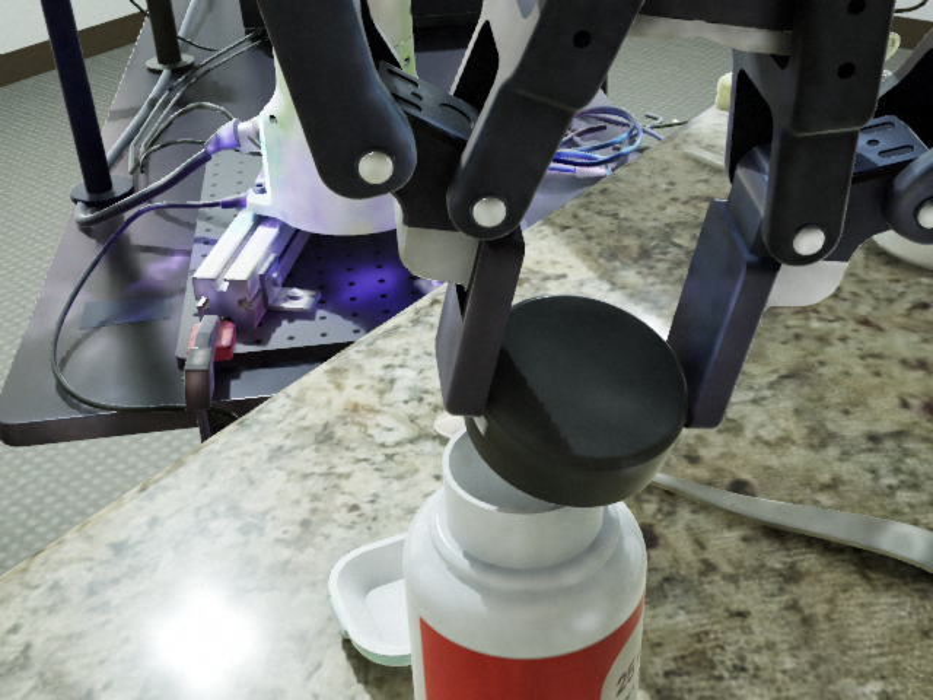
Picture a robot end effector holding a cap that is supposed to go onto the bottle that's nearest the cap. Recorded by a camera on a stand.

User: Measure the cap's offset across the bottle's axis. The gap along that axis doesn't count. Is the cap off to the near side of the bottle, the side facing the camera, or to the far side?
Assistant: far
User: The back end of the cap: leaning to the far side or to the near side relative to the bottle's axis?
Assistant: near side
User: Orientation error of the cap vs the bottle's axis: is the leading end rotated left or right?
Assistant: left
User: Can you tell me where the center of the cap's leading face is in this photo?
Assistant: (565, 418)
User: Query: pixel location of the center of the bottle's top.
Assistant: (522, 459)
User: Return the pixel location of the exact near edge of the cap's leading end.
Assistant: (559, 507)
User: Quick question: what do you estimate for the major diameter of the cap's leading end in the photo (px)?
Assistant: 211
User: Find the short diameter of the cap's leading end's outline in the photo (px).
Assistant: 162
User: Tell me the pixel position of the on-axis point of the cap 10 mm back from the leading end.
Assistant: (578, 386)
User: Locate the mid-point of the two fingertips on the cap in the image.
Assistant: (572, 393)
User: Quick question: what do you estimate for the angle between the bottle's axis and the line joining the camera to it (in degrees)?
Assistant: 51
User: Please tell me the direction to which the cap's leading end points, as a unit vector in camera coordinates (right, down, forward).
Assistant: [-0.17, 0.63, 0.75]
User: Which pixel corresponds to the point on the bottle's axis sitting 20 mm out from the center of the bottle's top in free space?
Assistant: (522, 375)
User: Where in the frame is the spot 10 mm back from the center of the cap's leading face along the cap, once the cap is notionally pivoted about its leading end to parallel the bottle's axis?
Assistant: (566, 375)
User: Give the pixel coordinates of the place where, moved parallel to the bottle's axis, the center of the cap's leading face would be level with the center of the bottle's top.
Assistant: (564, 456)
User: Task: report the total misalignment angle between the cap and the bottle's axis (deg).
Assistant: 20
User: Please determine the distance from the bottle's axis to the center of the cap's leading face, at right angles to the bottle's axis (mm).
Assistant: 8
